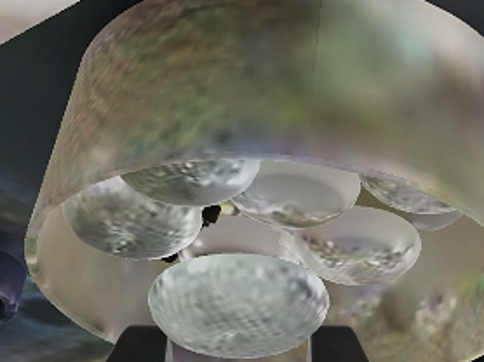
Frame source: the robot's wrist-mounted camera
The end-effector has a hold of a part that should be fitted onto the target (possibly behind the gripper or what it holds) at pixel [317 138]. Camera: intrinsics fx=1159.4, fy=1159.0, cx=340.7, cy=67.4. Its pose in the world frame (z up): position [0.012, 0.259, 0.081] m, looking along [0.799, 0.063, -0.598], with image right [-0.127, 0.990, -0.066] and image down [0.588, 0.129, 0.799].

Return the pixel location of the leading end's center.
[239, 293]
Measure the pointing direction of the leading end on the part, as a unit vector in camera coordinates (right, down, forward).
[-0.02, -0.81, 0.59]
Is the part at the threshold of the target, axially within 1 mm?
No
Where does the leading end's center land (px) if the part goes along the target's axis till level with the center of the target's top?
[263, 107]
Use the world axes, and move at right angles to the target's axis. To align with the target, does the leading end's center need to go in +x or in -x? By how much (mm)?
+x, 4.4 mm
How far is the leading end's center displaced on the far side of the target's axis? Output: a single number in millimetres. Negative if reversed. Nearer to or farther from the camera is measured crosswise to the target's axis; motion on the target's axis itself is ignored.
-4.6
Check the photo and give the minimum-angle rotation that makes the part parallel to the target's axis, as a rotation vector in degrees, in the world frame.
[5, 0, 0]
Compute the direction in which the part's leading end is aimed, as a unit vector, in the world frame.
[0.00, -0.08, -1.00]
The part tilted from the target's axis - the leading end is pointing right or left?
Left
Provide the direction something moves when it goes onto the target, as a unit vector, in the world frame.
[0.00, 0.00, -1.00]
